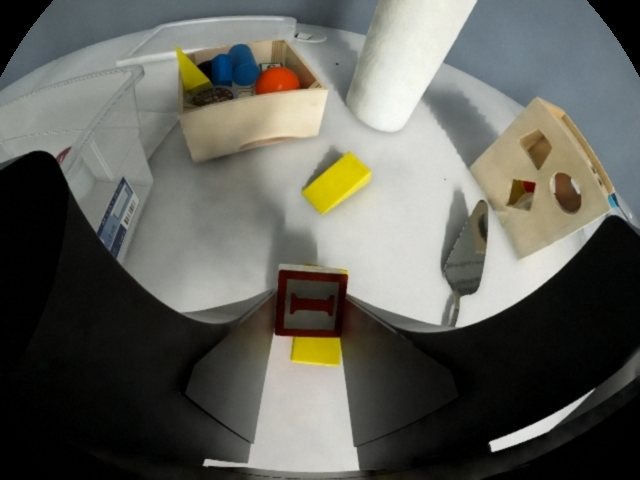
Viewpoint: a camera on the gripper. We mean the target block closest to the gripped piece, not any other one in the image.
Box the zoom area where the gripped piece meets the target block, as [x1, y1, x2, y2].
[210, 200, 430, 420]
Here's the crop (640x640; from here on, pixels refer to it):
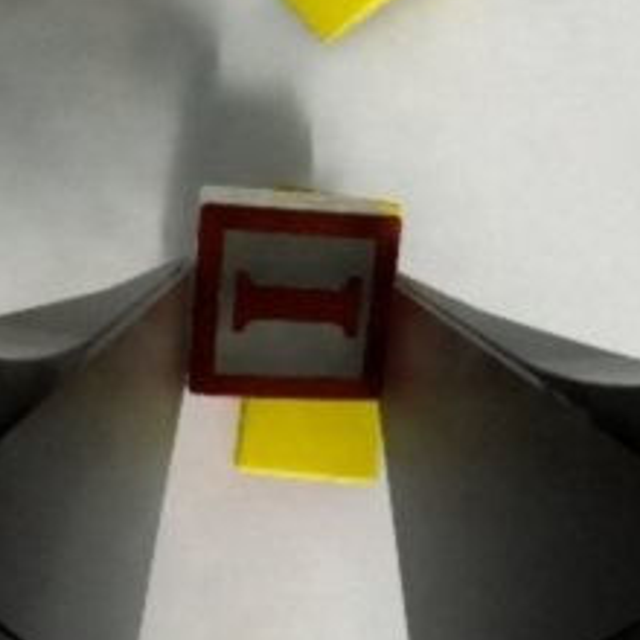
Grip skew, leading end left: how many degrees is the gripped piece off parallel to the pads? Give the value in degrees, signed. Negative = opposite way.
5.2
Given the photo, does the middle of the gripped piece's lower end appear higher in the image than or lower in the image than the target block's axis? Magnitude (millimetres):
higher, 10.8 mm
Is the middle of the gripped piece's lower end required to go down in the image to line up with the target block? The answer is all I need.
yes
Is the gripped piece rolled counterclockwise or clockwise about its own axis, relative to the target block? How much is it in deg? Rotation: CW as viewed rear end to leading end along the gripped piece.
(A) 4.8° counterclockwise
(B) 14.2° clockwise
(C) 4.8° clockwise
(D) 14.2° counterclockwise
A
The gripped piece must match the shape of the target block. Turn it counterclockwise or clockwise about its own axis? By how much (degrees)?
clockwise, 4.8°
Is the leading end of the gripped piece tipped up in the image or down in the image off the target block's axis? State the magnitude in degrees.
up, 22.8°
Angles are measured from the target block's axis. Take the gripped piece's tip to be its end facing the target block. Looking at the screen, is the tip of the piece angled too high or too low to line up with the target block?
Too high
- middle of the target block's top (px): [323, 332]
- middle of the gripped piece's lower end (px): [274, 268]
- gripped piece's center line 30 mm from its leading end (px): [294, 311]
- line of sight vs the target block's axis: 11.9°
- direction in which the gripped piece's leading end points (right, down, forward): [-0.16, 0.00, 0.99]
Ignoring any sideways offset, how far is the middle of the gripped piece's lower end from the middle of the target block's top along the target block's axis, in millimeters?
Hard to tell from nearly end-on: roughly 4 to 20 mm. A side view would help.
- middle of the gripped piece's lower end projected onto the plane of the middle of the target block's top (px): [268, 278]
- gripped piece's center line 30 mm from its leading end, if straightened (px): [298, 231]
